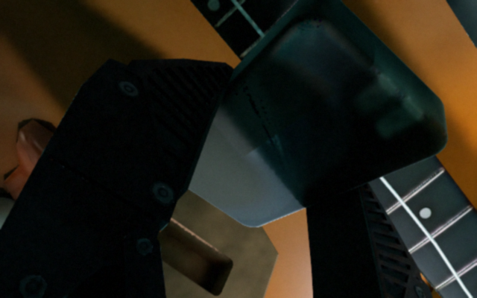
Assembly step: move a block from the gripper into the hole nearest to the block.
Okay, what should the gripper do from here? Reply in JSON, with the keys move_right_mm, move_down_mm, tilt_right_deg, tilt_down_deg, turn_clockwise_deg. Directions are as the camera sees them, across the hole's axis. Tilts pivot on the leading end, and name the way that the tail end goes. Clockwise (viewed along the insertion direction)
{"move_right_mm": -1.3, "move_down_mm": 19.3, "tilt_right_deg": -5, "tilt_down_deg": -6, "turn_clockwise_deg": 7}
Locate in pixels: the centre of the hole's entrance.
(178, 245)
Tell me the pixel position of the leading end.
(209, 186)
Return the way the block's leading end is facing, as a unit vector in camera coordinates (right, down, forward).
[-0.55, 0.41, 0.73]
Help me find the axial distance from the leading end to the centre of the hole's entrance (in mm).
35.9
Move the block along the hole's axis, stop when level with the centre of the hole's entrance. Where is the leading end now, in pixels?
(184, 214)
